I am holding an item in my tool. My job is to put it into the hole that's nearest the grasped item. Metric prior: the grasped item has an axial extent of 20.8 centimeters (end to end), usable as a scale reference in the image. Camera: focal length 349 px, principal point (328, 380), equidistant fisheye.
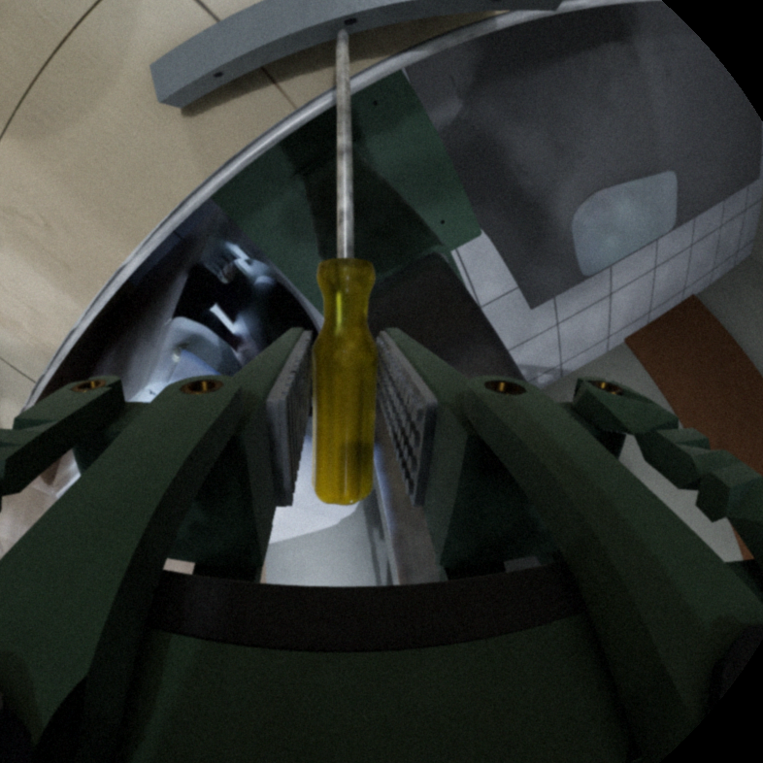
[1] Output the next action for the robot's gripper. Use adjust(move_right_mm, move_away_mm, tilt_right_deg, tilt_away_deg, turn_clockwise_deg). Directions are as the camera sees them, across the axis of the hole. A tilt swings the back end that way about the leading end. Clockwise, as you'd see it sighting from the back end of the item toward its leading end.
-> adjust(4.9, -1.4, 10, 22, 0)
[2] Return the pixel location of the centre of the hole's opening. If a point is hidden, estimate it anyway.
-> (350, 21)
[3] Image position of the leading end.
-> (343, 29)
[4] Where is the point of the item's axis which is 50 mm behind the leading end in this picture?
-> (344, 97)
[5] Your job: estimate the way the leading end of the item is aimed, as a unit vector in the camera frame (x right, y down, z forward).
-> [0.01, -1.00, -0.09]
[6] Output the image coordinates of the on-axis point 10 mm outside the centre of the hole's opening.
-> (356, 36)
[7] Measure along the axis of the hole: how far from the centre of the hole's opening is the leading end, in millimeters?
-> 3 mm
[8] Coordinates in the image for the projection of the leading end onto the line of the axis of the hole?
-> (352, 25)
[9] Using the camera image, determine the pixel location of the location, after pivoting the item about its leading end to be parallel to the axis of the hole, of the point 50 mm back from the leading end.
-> (373, 112)
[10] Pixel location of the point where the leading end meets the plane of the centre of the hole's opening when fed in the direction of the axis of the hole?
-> (341, 25)
